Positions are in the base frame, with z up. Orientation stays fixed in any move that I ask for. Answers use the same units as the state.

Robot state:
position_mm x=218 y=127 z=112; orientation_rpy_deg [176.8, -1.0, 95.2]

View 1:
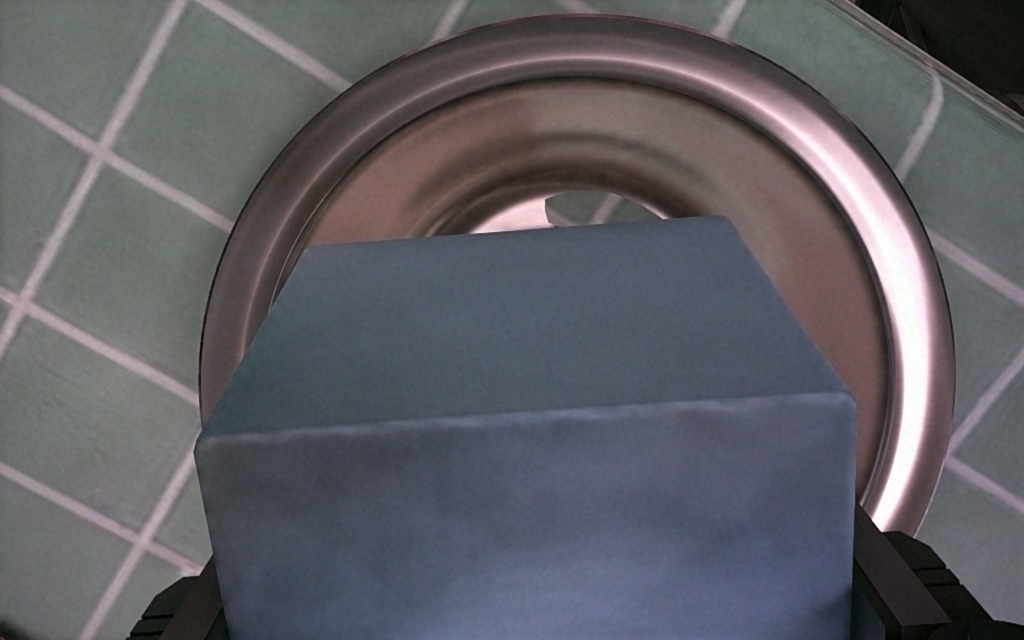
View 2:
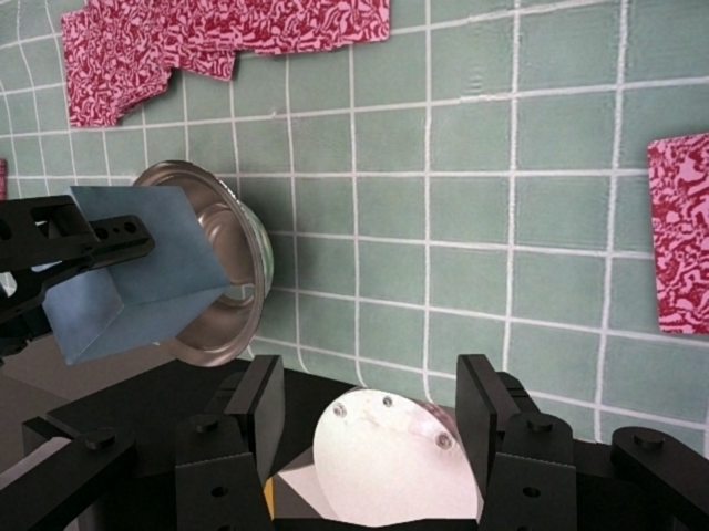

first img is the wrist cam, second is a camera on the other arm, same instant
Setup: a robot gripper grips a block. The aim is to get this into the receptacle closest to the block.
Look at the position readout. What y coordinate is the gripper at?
127 mm

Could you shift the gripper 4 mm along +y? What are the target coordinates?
x=218 y=131 z=112

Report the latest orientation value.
[176.8, -1.0, 95.2]
